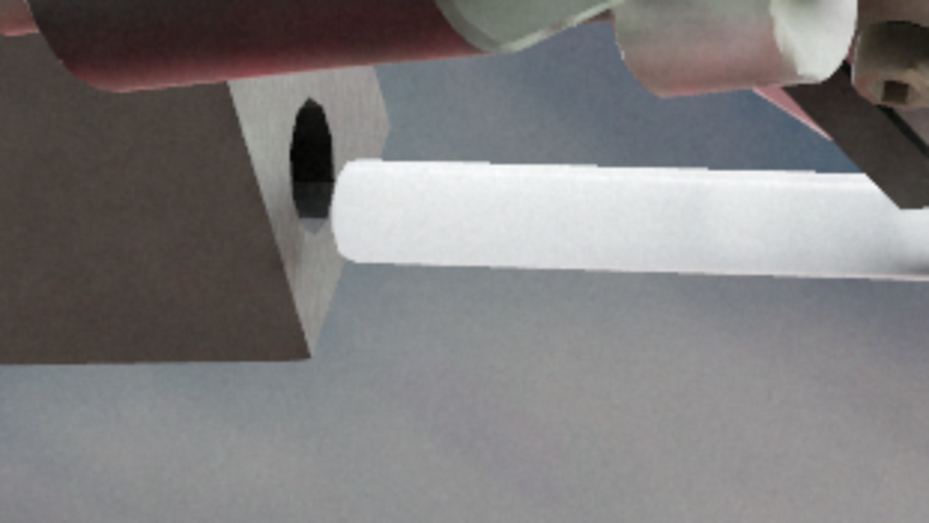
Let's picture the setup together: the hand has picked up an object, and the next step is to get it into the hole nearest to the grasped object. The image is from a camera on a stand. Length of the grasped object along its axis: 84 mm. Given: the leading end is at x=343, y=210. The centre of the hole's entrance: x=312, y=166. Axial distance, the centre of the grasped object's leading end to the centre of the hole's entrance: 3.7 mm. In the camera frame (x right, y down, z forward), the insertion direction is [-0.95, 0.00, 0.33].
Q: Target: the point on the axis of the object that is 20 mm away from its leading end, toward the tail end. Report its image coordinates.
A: x=642, y=219

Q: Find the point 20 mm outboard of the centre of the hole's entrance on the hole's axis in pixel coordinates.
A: x=604, y=159

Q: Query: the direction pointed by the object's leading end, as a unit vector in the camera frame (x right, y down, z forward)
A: [-0.95, -0.04, 0.30]

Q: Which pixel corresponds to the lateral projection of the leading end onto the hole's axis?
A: x=366, y=165

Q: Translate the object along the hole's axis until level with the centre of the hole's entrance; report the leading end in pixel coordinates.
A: x=289, y=212

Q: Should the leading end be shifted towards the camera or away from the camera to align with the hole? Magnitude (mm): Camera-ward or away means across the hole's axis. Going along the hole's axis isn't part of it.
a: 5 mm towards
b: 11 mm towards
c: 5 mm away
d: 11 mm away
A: c

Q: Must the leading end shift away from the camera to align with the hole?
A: yes

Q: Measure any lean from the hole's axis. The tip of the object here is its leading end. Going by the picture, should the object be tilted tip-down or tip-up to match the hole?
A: tip-down

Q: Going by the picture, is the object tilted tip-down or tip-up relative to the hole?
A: tip-up

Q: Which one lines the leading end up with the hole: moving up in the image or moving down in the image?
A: up

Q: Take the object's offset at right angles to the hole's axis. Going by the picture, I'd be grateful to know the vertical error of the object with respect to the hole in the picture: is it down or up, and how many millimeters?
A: Down, 3 mm

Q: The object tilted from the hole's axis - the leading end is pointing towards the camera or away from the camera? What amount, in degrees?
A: 1° towards

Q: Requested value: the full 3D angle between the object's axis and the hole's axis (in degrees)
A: 3
